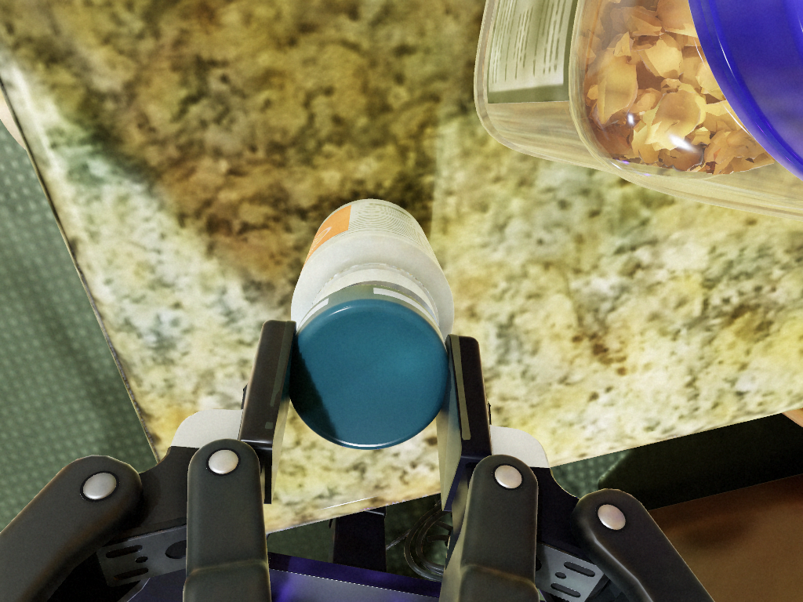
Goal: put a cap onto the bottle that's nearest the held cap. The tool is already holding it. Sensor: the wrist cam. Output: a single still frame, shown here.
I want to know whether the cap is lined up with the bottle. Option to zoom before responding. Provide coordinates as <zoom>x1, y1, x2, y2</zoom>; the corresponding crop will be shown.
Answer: <zoom>230, 240, 460, 470</zoom>
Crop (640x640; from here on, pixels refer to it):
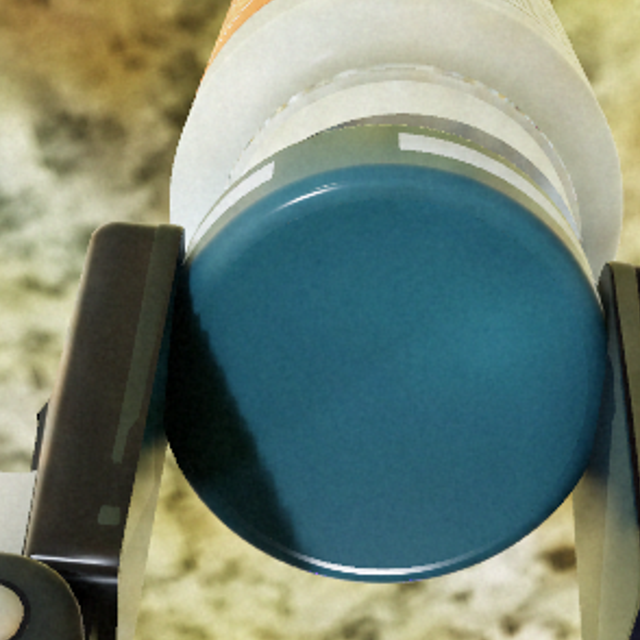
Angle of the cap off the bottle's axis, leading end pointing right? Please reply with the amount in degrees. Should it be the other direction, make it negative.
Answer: 0
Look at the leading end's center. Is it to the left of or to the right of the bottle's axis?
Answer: left
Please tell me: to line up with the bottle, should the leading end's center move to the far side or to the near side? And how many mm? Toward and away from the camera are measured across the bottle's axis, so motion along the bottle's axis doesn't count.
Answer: 0 mm
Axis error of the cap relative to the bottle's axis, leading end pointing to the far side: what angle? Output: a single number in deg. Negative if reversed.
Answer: 0
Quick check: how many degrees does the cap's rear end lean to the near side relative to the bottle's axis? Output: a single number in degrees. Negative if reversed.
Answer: 0
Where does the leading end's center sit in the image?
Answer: [385, 325]
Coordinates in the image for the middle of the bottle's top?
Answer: [402, 293]
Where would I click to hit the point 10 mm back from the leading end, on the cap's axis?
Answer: [386, 370]
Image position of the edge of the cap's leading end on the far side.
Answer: [391, 512]
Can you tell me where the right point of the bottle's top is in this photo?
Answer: [589, 286]
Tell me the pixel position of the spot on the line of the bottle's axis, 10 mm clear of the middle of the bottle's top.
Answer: [404, 334]
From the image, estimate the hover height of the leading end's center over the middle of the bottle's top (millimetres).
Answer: 9
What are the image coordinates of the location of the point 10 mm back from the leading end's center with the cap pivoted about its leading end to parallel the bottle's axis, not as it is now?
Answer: [386, 370]
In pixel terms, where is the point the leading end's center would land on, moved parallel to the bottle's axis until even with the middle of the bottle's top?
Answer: [384, 289]
